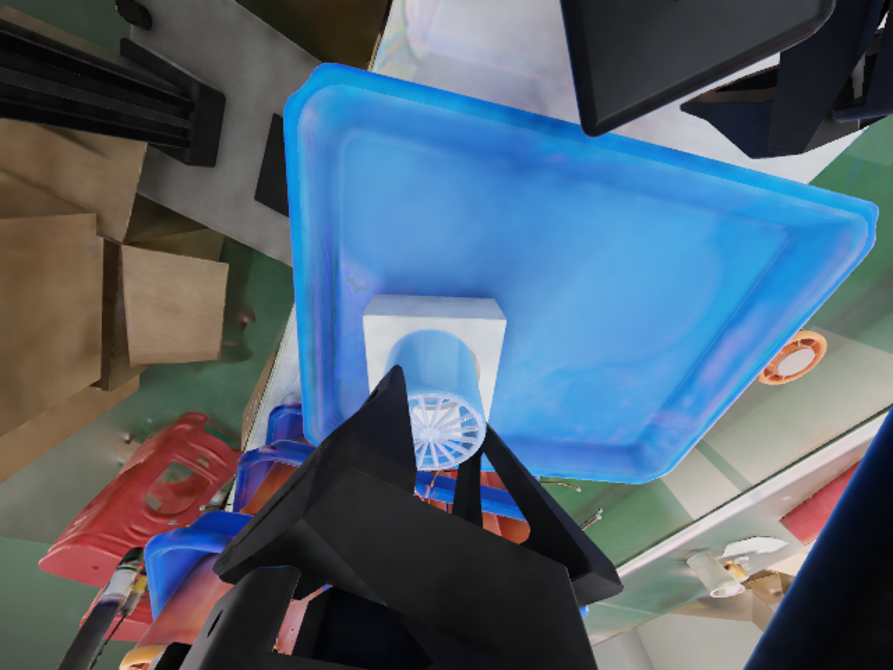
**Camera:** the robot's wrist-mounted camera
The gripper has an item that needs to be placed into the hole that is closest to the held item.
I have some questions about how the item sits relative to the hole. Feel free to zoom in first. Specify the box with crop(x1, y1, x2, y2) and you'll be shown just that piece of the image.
crop(330, 250, 530, 450)
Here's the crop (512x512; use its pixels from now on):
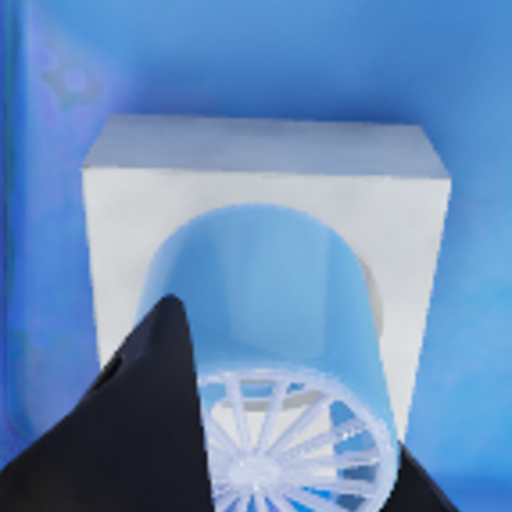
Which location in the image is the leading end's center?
[255, 301]
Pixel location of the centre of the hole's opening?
[266, 324]
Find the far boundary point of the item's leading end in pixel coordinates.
[256, 386]
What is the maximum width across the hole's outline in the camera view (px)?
236
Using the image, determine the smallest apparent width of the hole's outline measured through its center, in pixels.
191
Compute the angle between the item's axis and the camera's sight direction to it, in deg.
35
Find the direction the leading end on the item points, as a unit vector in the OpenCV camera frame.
[-0.04, -0.48, 0.88]
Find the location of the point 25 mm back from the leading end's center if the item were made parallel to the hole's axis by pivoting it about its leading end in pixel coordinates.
[255, 367]
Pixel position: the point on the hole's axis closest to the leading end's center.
[266, 328]
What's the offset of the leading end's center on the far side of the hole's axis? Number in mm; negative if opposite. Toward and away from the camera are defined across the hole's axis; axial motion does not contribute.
-8.5
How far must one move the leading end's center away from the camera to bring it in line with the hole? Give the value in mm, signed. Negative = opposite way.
8.5
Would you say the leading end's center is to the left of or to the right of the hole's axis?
left
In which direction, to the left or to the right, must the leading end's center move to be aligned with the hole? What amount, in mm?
2.8 mm right
